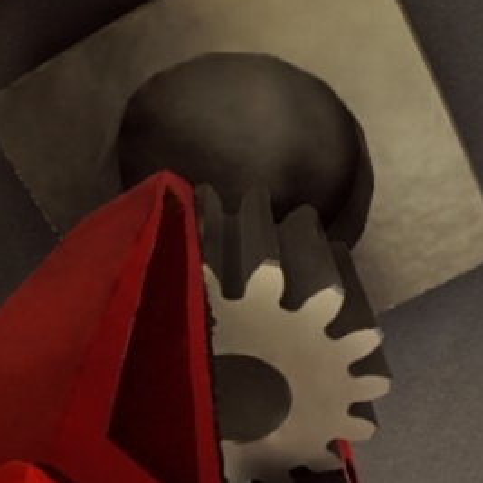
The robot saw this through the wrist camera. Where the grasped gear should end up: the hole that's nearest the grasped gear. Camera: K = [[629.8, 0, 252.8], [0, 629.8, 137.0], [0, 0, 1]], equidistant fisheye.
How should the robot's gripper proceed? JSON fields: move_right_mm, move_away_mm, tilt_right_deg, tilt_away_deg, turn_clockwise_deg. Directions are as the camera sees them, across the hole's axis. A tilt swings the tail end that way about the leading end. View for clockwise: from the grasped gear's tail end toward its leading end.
{"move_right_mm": -0.5, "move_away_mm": -17.4, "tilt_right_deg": -3, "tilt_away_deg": 1, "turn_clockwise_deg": 0}

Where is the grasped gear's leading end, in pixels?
x=228, y=300

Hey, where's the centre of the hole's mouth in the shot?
x=234, y=190

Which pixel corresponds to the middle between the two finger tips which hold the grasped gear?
x=249, y=311

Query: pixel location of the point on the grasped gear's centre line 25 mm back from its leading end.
x=230, y=398

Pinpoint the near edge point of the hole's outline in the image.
x=246, y=51

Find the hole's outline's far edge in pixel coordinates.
x=225, y=309

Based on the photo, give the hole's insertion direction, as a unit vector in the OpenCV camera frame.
[0.01, -0.30, 0.95]

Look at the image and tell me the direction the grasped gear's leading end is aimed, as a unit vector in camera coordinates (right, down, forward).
[-0.04, -0.28, 0.96]

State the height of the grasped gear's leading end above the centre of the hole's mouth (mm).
5 mm

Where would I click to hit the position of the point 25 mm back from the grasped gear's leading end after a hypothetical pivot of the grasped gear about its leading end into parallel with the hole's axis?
x=221, y=401
